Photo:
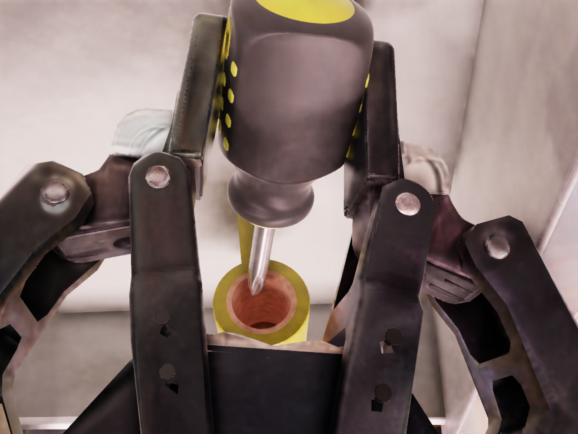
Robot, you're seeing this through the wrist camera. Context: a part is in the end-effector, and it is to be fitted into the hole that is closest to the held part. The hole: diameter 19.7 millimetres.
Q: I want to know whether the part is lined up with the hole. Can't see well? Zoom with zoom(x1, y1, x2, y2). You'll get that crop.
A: zoom(150, 120, 420, 390)
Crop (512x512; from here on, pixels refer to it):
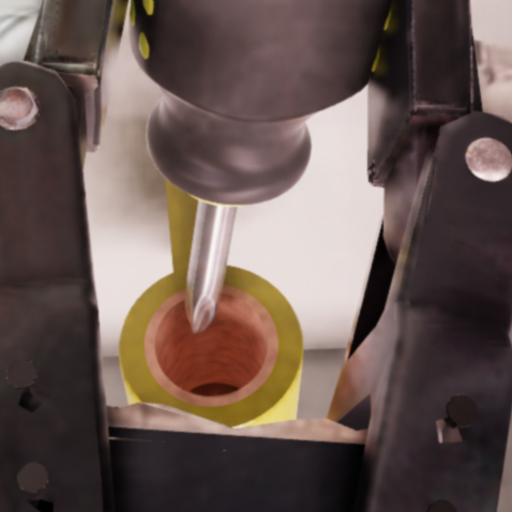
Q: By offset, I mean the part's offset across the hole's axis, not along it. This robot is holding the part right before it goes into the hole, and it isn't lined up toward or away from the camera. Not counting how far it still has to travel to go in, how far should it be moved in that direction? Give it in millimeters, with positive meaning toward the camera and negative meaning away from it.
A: +2.3 mm
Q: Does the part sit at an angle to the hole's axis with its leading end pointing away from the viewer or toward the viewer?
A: toward
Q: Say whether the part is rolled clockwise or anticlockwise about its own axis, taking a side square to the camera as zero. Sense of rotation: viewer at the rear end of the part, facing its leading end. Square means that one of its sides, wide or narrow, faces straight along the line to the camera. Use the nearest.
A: anticlockwise
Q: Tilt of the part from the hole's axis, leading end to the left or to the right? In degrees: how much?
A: left, 9°
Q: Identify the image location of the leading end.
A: (196, 331)
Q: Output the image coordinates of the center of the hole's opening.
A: (211, 343)
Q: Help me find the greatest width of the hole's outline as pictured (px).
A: 113 px
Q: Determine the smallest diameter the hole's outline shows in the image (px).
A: 103 px
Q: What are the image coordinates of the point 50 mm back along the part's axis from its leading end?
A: (234, 110)
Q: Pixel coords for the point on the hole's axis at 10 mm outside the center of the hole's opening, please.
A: (210, 316)
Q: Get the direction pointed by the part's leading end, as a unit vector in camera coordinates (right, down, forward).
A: [-0.15, 0.72, 0.67]
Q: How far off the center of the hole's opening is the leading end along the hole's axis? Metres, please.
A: 0.0005 m
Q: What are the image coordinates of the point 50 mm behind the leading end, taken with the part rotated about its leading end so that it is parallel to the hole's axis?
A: (184, 166)
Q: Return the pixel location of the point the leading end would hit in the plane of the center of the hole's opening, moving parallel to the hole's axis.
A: (196, 332)
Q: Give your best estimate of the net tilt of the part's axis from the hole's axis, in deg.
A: 15°
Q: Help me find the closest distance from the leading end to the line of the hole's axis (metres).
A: 0.0033 m
